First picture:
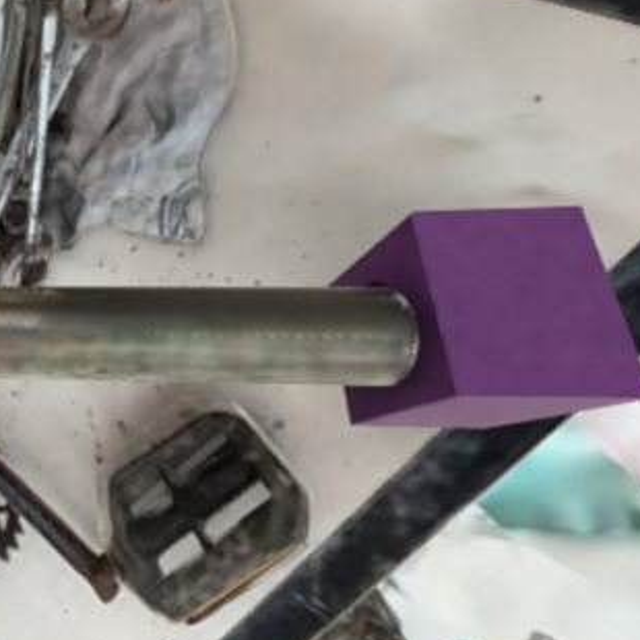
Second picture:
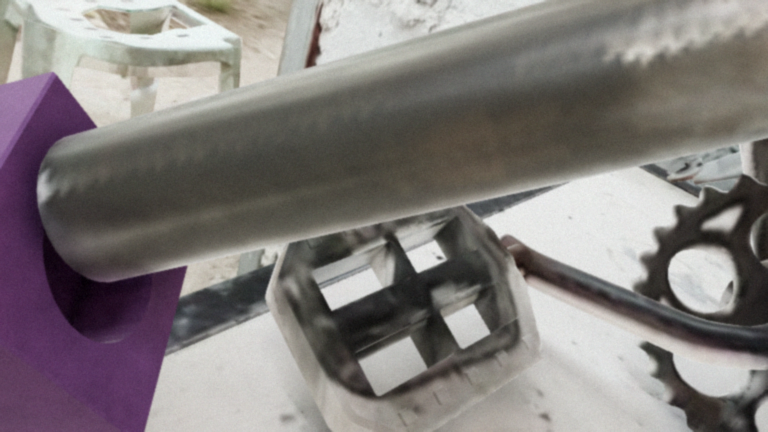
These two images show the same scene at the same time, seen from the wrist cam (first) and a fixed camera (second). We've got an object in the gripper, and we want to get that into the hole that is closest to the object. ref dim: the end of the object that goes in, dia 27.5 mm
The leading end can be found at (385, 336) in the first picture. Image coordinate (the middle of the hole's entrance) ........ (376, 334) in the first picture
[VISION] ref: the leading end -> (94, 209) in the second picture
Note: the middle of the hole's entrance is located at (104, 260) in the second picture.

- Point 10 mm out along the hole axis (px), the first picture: (340, 334)
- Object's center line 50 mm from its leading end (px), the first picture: (202, 334)
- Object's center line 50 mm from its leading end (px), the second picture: (348, 145)
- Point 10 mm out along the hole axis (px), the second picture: (150, 251)
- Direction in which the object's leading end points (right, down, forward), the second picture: [-0.95, 0.21, 0.22]
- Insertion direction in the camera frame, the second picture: [-0.97, 0.18, 0.18]
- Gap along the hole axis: 3.1 mm
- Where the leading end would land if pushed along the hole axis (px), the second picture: (79, 212)
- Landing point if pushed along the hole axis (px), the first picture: (397, 336)
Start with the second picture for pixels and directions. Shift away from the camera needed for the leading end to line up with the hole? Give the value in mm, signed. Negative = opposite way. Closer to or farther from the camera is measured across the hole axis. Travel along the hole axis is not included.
4.1
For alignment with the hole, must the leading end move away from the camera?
Yes
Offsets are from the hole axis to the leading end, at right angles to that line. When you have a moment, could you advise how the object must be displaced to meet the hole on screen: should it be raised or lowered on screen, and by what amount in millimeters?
Lowered, 9.8 mm
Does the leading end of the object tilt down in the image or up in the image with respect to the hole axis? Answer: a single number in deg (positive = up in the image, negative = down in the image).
-2
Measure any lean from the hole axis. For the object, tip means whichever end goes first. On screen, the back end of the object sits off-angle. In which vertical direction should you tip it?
Down
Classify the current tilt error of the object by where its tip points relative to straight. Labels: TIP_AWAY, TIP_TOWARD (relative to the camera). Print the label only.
TIP_AWAY
